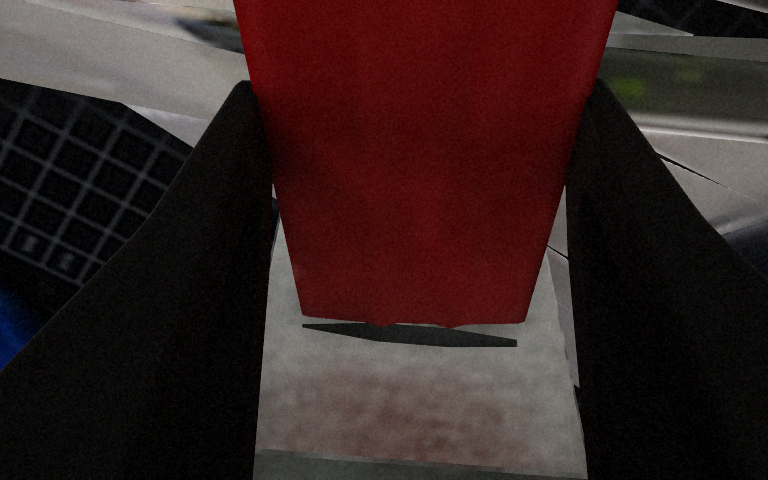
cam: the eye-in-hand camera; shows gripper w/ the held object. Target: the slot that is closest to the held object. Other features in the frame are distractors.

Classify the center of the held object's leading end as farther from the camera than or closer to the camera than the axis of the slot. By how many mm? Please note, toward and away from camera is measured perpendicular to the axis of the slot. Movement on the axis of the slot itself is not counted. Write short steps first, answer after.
Leading end at [412, 317], slot at [410, 334]
Gap along the axis ≈ 8.3 mm
Pushed straight in, it lands at [408, 348]
Its miss has a component of 14.0 px closer to the camera
Scale that way ≈ 3.29 px/mm
Offset = 14.0 / 3.29 = 4.3 mm
Answer: closer, 4.3 mm

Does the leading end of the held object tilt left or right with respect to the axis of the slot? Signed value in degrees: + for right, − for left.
3

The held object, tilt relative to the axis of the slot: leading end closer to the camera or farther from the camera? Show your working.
If it were straight, the held object would be seen about 50° from end-on
It's seen about 25° from end-on
Its tail end leans 50 - 25 = 25° closer to the camera, so its leading end points farther from the camera
Answer: farther

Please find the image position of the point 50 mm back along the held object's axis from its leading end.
[417, 176]

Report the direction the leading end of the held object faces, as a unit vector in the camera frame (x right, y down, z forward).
[0.01, 0.49, 0.87]

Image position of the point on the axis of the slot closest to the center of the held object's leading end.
[414, 303]
